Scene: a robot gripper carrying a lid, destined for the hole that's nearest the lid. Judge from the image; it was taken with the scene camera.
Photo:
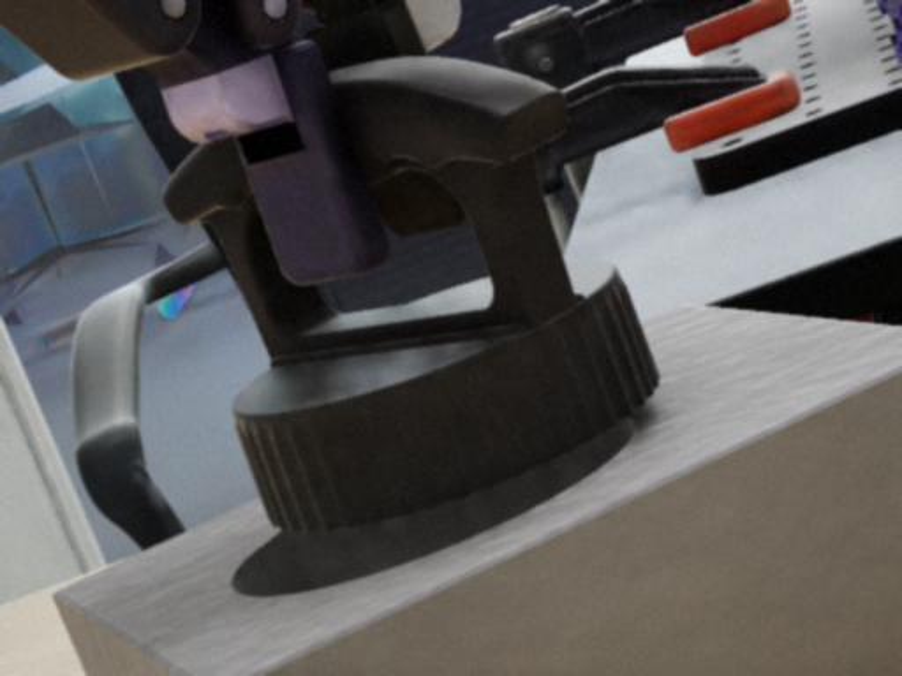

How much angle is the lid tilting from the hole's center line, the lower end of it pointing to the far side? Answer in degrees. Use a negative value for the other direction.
1

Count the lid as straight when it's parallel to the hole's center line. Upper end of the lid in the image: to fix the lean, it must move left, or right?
left

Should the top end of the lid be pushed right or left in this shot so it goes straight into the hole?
Left.

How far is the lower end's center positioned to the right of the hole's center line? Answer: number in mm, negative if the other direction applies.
8.4

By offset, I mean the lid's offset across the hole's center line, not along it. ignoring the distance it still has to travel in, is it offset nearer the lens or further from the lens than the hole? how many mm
further from the lens, 6.8 mm
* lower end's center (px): (464, 448)
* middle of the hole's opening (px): (431, 502)
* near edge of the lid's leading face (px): (483, 491)
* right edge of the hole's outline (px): (634, 420)
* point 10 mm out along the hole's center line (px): (408, 447)
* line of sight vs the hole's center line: 78 degrees
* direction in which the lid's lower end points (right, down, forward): [0.34, 0.92, 0.18]
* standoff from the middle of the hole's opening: 5.0 mm
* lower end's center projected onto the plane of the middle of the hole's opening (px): (475, 475)
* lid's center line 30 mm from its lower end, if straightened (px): (397, 282)
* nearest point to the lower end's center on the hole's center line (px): (420, 475)
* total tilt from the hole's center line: 2 degrees
